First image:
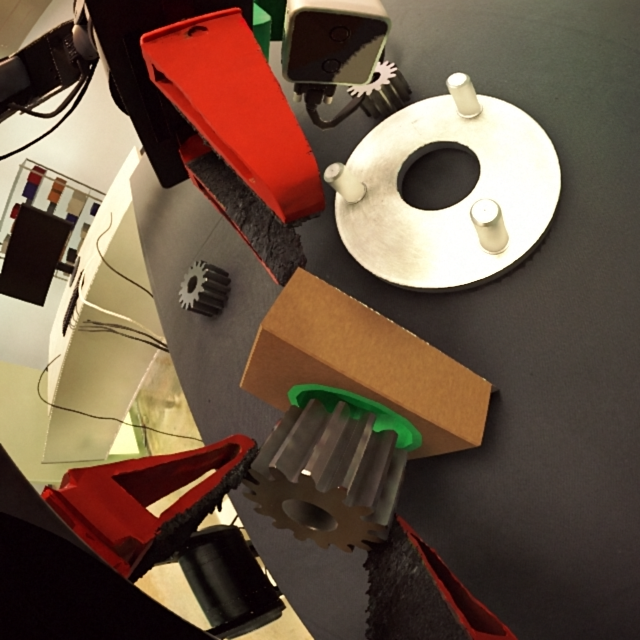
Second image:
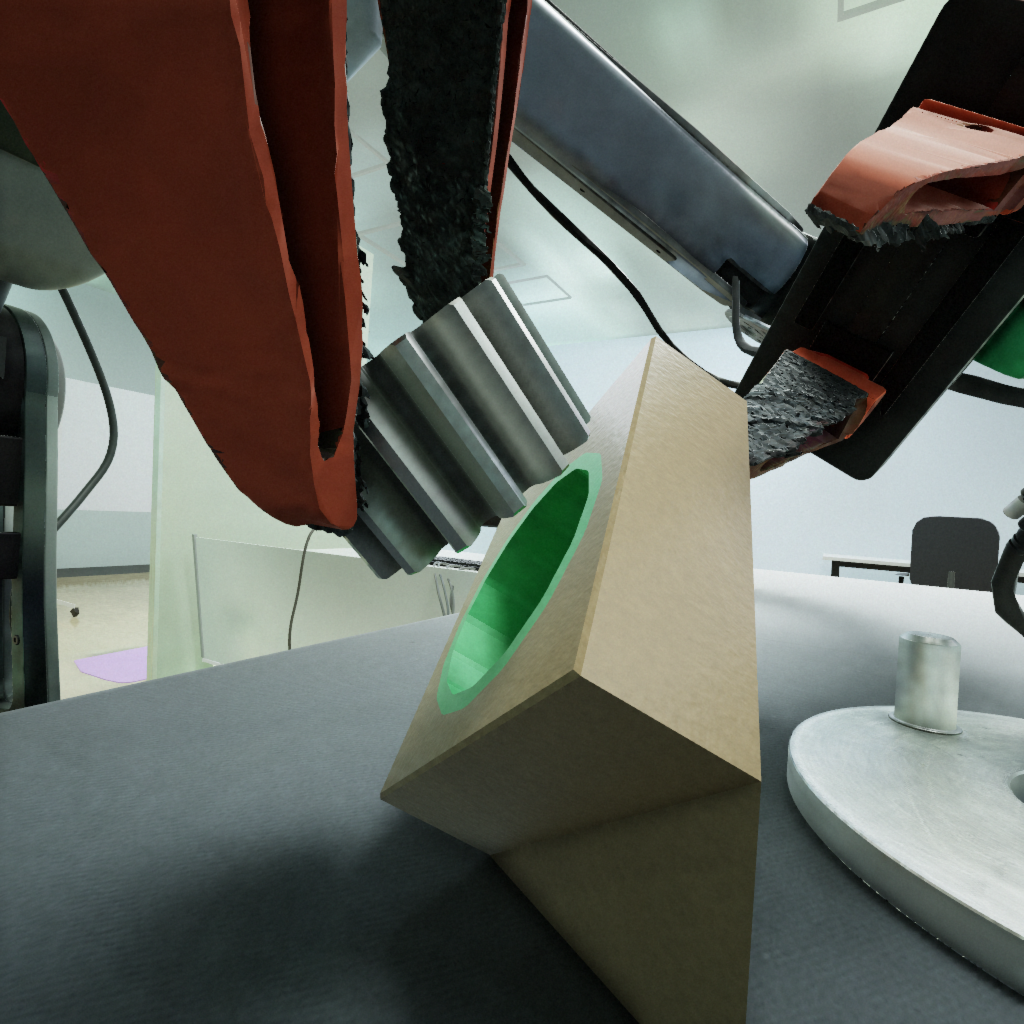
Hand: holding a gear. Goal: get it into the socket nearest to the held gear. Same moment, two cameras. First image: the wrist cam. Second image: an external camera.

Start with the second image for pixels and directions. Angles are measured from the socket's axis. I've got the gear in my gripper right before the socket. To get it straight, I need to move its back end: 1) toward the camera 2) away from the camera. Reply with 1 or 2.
2
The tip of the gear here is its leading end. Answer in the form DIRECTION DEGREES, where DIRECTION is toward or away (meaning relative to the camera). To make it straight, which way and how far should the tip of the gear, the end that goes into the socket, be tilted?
toward 11
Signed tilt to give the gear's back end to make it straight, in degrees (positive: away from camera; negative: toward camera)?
+11°
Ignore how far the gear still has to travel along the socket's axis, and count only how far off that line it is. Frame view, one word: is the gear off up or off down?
up
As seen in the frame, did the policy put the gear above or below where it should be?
Above
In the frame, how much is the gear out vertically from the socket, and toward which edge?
8.9 mm, toward the top edge
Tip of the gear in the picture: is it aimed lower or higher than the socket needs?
lower
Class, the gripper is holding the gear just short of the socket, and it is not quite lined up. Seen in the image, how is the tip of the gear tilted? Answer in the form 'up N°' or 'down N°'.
down 21°
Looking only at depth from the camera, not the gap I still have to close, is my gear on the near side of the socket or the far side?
It's on the near side.
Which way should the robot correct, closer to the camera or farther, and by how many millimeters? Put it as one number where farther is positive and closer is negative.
+4.8 mm
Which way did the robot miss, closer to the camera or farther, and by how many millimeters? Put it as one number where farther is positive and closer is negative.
-4.8 mm
